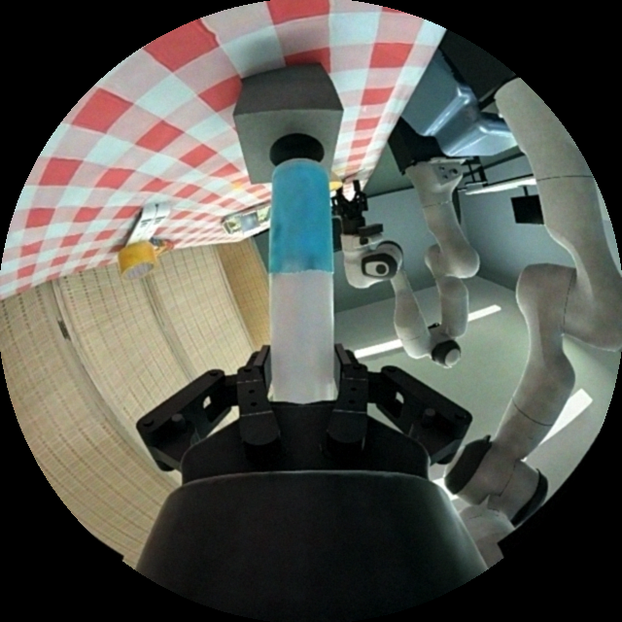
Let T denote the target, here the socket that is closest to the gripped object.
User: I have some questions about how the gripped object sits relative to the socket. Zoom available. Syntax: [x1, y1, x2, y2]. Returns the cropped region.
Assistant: [150, 90, 440, 380]
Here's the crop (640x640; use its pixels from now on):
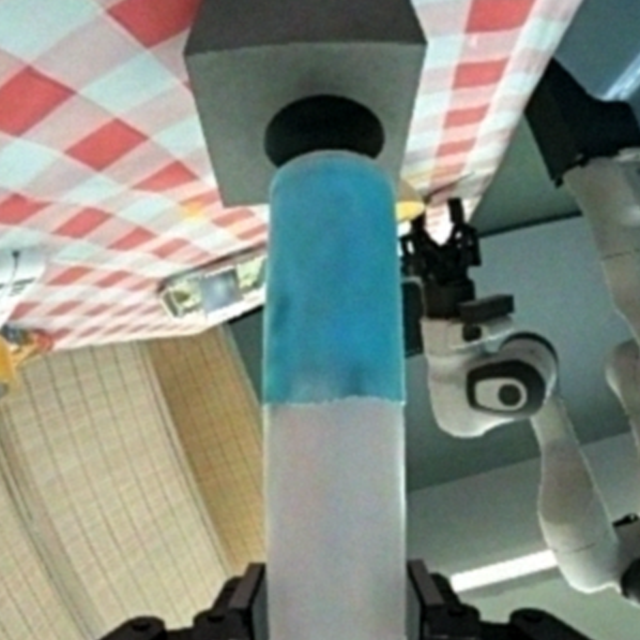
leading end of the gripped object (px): (332, 183)
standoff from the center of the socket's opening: 19.4 mm
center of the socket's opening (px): (323, 140)
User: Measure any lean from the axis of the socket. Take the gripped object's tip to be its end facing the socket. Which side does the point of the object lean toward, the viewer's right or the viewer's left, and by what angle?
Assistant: The viewer's right, 3°
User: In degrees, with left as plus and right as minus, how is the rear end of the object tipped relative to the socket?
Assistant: +3°
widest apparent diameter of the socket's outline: 121 px
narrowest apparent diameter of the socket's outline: 84 px
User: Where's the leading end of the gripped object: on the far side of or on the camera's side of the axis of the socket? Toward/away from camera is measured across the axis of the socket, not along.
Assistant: far side
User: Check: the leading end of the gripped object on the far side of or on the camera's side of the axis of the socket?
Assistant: far side
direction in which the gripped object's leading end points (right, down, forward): [-0.02, -1.00, 0.00]
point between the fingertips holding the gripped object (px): (336, 594)
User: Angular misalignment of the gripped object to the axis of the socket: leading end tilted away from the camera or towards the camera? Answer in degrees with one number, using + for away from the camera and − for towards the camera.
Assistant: -7
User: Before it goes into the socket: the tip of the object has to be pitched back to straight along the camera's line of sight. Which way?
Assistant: Away from the lens
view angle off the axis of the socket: 41°
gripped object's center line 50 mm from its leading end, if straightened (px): (340, 295)
